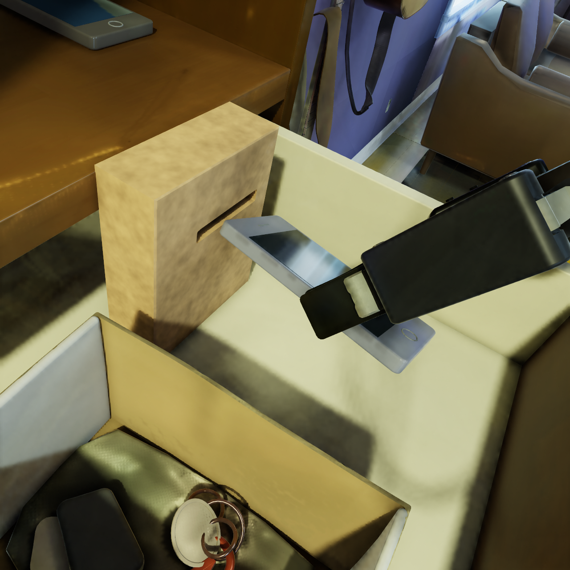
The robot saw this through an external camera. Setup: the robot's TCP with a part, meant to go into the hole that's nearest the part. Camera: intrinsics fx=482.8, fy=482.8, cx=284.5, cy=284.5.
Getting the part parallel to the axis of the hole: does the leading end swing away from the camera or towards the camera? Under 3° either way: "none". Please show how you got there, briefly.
If it were straight, the part would be seen about 68° from end-on
It's seen about 62° from end-on
Its rear end leans 68 - 62 = 6° towards the camera, so its leading end points away from the camera
Answer: towards
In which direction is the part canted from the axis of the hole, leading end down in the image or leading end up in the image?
up
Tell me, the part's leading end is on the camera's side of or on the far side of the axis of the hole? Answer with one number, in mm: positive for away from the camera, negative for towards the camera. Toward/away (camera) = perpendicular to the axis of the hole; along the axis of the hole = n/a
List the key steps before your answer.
Leading end at (249, 222), hole at (228, 214)
Gap along the axis ≈ 12.3 mm
Pushed straight in, it lands at (231, 211)
Its miss has a component of 0.8 px away from the camera
Scale that way ≈ 0.79 px/mm
Offset = 0.8 / 0.79 = 1.0 mm
Answer: +1.0
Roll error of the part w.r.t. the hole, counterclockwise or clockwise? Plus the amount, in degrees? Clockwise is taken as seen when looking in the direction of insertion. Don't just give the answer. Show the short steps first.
Across its leading end, its midline runs from (246, 228) to (252, 216)
Matched to the hole, that would run from (248, 227) to (250, 216)
So it's rolled about 22° clockwise
Answer: 22° clockwise
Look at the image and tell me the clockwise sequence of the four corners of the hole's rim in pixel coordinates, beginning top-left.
(197, 231), (257, 188), (255, 200), (196, 244)
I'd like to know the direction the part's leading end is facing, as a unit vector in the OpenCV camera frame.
[-0.74, -0.59, 0.34]
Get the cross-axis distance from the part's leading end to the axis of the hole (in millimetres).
2.4
